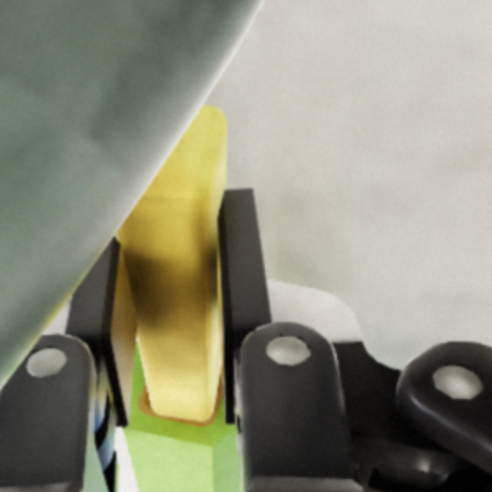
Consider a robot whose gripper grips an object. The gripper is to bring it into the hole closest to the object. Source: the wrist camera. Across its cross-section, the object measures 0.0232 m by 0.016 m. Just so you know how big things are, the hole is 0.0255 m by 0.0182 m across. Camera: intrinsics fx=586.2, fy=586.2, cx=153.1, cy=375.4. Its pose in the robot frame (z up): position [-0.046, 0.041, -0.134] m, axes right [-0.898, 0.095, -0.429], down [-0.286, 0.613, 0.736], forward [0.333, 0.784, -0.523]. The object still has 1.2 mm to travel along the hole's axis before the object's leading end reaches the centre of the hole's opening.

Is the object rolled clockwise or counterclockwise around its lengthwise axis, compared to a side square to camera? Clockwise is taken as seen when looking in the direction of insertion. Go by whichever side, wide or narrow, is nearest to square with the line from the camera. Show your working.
Across its leading end, its midline runs from (160, 379) to (216, 386)
Square to the camera, that would run from (159, 385) to (216, 380)
So it's rolled about 14° clockwise
=> Clockwise

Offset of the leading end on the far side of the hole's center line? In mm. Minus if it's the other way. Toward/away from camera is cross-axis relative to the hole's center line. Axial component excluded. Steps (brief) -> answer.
Leading end at (188, 383), hole at (187, 376)
Gap along the axis ≈ 1.2 mm
Pushed straight in, it lands at (188, 385)
Its miss has a component of 9.3 px closer to the camera
Scale that way ≈ 3.0 px/mm
Offset = 9.3 / 3.0 = 3.1 mm
=> -3.1

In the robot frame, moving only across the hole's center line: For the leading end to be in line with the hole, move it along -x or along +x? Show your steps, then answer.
Move right ≈ 0.0 mm, along [-0.89, 0.00, -0.46]
Move farther from the camera ≈ 3.1 mm, along [0.46, 0.00, -0.89]
x: 0.0 × -0.89 + 3.1 × 0.46 = 1.4 mm
=> +x

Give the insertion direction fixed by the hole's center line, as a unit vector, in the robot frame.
[0.00, 1.00, 0.00]

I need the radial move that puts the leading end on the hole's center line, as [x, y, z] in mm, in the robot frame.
[1.4, 0.0, -2.8]

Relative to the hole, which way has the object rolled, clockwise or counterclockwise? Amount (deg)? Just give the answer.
Counterclockwise, 5°

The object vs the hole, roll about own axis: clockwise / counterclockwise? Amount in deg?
Counterclockwise, 5°

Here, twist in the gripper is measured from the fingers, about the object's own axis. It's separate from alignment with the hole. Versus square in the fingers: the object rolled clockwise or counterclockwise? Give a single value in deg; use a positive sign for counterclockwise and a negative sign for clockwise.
-11

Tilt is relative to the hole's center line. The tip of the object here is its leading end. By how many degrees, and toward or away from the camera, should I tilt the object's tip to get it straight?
7 degrees, toward the camera.

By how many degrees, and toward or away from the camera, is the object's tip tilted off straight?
7 degrees, away from the camera.
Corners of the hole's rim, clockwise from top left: (168, 336), (231, 346), (209, 422), (140, 408)
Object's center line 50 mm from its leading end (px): (177, 251)
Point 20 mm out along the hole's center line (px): (183, 325)
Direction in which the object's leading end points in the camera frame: [0.09, 0.51, 0.86]
